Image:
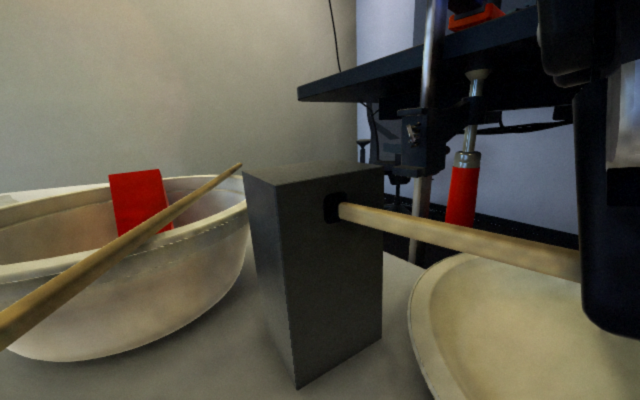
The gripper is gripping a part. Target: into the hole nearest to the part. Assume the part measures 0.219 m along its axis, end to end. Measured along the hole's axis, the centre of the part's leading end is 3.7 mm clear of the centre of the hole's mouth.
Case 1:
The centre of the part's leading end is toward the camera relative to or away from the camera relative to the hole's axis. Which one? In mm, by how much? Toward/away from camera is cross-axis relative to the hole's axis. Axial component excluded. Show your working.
Leading end at (341, 210), hole at (335, 207)
Gap along the axis ≈ 3.7 mm
Pushed straight in, it lands at (334, 207)
Its miss has a component of 1.0 px toward the camera
Scale that way ≈ 2.37 px/mm
Offset = 1.0 / 2.37 = 0.4 mm
Answer: toward, 0.4 mm
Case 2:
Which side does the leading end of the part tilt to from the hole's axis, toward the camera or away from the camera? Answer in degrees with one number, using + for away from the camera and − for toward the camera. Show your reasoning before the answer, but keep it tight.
Leading end at (341, 210)
30 mm back along its center line: (437, 233)
If it were straight, that would be at (420, 243)
The difference has a component of 15.5 px away from the camera
At about 2.48 px/mm, that's 15.5 / 2.48 = 6.2 mm
Its rear end leans asin(6.2 / 30) = 12° that way, so its leading end points toward the camera
Answer: -12
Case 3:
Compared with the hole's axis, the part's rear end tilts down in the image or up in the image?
up
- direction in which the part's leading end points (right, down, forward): [-0.71, -0.16, 0.69]
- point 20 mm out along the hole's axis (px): (378, 225)
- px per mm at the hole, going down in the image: 3.0
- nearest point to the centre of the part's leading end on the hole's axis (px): (342, 210)
